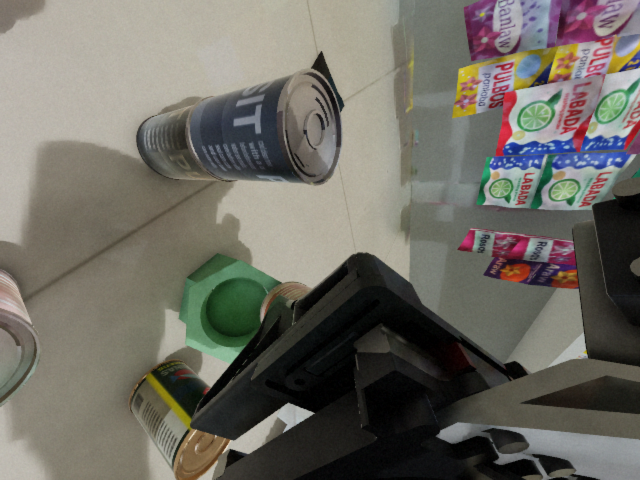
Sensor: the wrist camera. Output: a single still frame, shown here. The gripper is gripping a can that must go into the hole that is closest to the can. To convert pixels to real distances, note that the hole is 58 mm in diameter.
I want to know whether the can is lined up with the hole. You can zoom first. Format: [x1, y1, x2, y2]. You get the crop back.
[150, 140, 450, 440]
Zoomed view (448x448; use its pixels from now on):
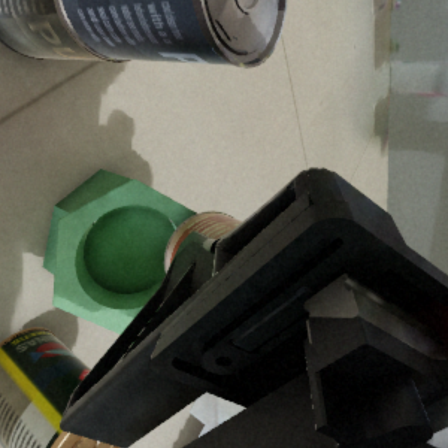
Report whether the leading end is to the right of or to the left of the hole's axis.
Right
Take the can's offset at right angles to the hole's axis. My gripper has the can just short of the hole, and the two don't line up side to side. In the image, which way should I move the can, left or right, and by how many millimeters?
Left, 44.0 mm
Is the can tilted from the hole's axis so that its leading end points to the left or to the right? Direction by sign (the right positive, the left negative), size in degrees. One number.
-5
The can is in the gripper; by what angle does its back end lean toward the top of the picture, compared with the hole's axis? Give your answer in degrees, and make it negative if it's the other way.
-4
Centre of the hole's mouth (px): (131, 256)
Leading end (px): (209, 255)
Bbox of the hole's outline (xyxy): [75, 205, 183, 309]
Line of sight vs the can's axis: 22°
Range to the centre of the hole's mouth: 21.1 cm
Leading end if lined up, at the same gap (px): (131, 257)
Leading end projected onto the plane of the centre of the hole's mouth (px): (207, 254)
